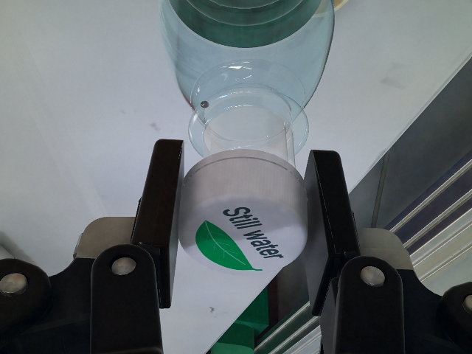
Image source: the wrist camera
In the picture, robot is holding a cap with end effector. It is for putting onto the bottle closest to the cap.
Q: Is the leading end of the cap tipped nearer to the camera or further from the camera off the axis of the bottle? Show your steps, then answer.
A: If it were straight, the cap would be seen about 55° from end-on
It's seen about 47° from end-on
Its rear end leans 55 - 47 = 8° nearer to the camera, so its leading end points further from the camera
Final answer: Further

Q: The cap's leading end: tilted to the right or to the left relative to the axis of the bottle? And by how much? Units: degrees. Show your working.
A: Leading end at (243, 194)
10 mm back along its center line: (243, 223)
If it were straight, that would be at (243, 226)
The difference has a component of 0.9 px to the left
At about 3.98 px/mm, that's 0.9 / 3.98 = 0.2 mm
Its rear end leans asin(0.2 / 10) = 1° that way, so its leading end points to the right
Final answer: 1° right
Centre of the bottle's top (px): (249, 176)
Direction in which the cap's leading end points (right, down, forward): [0.03, -0.71, 0.70]
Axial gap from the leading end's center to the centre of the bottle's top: 6.5 mm
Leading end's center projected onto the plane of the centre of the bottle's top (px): (243, 174)
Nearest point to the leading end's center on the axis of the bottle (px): (249, 196)
